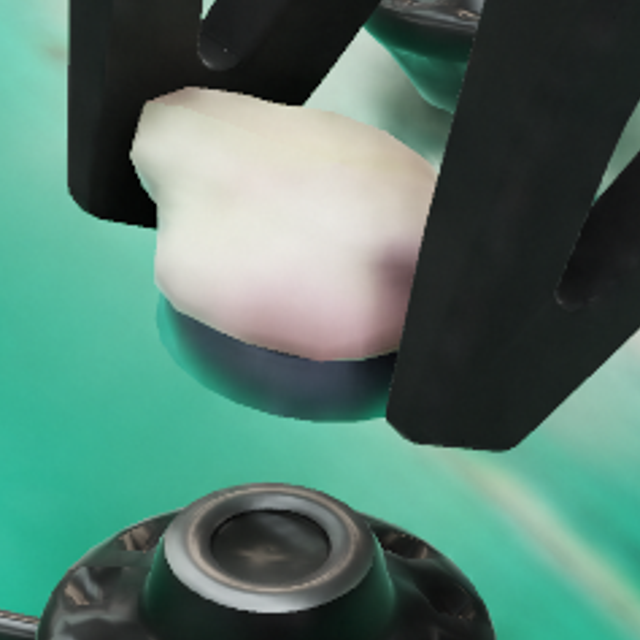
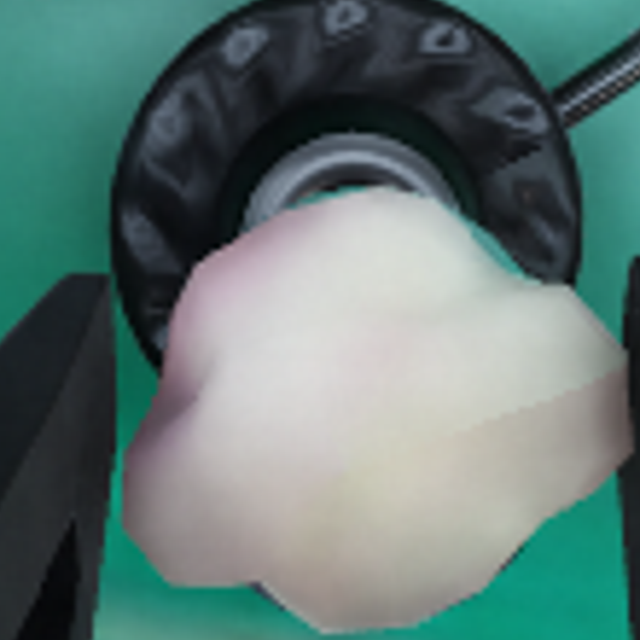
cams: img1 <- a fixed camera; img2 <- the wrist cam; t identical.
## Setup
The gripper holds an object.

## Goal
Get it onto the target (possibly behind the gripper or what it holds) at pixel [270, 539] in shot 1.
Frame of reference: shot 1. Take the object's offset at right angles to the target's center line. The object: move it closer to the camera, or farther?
Closer
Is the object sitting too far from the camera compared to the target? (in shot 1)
Yes
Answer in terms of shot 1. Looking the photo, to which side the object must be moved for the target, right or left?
Left
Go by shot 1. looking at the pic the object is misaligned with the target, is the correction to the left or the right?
to the left
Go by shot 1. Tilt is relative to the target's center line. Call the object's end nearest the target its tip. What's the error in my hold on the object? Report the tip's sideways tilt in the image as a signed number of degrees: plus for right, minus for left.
-6°
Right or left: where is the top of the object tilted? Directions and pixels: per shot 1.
right
